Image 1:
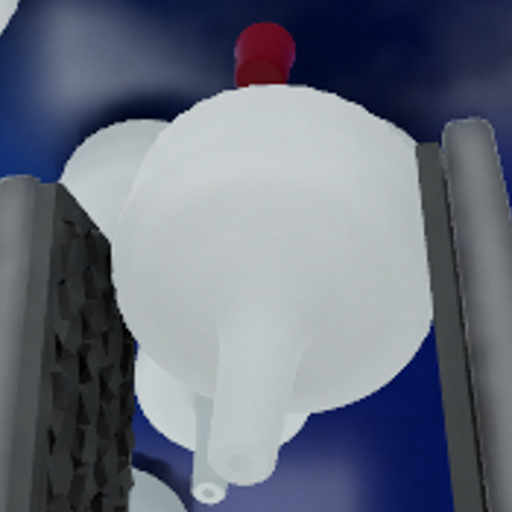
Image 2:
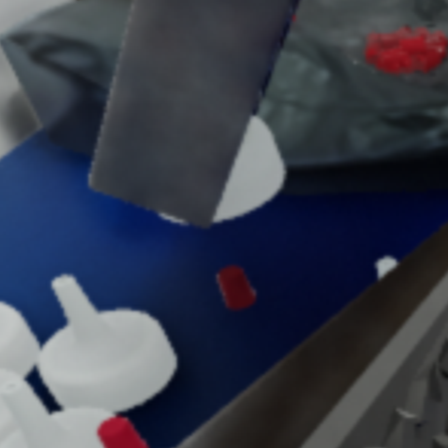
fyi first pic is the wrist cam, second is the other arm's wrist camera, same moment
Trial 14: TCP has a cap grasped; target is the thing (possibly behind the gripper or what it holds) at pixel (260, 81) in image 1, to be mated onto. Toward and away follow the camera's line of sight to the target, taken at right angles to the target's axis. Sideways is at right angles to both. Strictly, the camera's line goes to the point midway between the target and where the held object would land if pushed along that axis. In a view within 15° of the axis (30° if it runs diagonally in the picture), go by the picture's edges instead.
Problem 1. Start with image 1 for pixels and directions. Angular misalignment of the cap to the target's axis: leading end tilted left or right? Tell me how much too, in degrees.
2° right
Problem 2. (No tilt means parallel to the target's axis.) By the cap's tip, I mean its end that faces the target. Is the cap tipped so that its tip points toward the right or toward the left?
Its tip points toward the right.
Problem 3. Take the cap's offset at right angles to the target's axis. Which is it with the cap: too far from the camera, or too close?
Too far from the camera, 4 mm.
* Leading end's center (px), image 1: (281, 219)
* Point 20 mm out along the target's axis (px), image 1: (248, 157)
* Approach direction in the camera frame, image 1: [0.11, -0.44, 0.89]
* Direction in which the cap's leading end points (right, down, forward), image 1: [0.15, -0.41, 0.90]
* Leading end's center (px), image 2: (219, 185)
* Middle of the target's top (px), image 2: (229, 272)
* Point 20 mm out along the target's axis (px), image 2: (204, 212)
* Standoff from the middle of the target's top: 0.026 m
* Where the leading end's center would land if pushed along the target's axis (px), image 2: (250, 264)
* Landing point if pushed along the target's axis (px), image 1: (292, 111)
